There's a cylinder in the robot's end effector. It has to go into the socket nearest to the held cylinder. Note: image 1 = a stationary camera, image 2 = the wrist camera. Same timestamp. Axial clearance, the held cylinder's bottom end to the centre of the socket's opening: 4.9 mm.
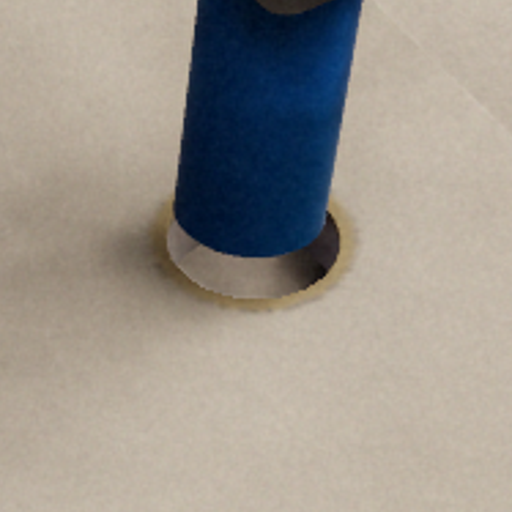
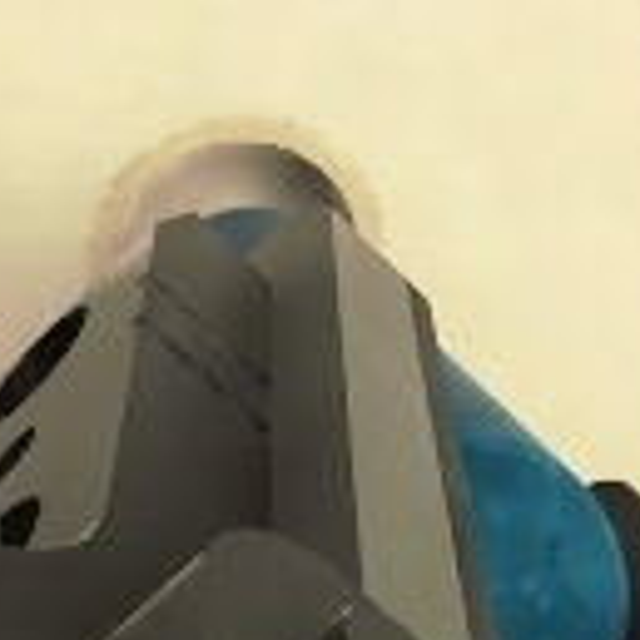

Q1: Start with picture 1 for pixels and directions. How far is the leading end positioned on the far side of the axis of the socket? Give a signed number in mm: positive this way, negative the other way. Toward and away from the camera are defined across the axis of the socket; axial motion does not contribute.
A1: -2

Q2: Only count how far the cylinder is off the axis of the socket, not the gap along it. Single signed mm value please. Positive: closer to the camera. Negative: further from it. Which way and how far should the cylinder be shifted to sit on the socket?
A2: -2

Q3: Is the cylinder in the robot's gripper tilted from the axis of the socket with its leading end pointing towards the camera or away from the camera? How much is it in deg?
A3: 8 deg towards

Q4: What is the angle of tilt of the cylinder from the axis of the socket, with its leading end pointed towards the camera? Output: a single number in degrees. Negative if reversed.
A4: 8

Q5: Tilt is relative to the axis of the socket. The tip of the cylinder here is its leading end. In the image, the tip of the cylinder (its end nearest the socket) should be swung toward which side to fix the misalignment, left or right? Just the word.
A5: right
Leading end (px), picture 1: (248, 216)
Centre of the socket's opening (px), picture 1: (253, 236)
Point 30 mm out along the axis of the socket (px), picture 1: (260, 4)
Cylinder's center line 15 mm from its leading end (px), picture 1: (266, 91)
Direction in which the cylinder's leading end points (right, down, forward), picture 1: [-0.08, 0.85, 0.53]
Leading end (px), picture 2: (248, 317)
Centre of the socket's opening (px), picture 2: (236, 259)
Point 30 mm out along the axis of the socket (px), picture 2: (310, 466)
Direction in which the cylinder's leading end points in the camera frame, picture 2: [-0.19, -0.07, 0.98]
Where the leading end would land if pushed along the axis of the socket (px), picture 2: (238, 289)
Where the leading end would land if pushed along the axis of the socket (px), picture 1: (247, 251)
